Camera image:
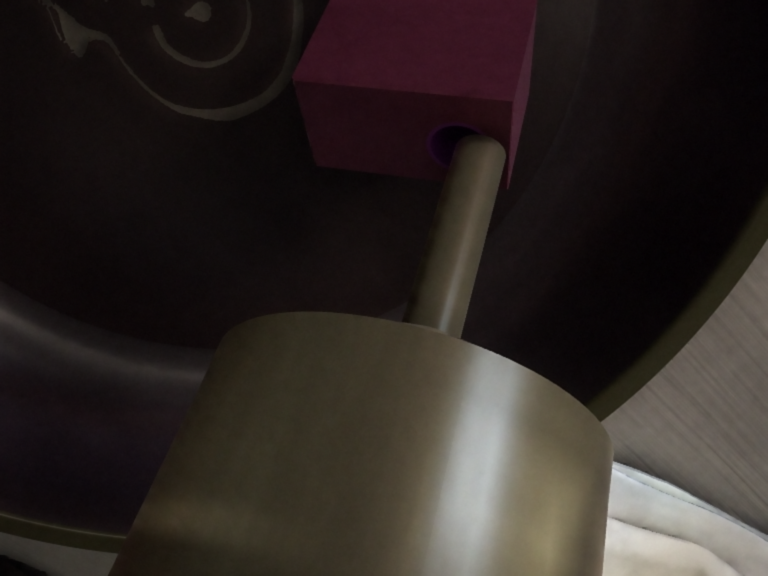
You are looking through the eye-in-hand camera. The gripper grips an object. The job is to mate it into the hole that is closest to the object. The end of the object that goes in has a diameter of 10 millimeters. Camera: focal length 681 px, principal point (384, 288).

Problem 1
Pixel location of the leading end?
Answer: (480, 153)
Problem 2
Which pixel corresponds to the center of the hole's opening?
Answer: (459, 148)
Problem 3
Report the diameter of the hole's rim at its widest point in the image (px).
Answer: 60 px
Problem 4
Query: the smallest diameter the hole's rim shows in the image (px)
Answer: 42 px
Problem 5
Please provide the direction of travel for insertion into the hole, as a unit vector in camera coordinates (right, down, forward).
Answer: [0.26, -0.82, 0.51]
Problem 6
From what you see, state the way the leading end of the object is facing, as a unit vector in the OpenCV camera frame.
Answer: [0.27, -0.82, 0.50]
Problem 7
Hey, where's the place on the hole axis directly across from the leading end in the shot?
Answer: (459, 149)
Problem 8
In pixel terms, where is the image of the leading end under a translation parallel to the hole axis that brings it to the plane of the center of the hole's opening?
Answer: (480, 152)
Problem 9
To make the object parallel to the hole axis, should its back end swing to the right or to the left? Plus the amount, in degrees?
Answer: Right, 1°
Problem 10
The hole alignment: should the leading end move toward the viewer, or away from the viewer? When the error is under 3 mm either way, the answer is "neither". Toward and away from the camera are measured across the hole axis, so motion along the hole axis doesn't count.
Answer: neither
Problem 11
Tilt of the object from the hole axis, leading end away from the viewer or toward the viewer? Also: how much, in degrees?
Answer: Toward, 1°
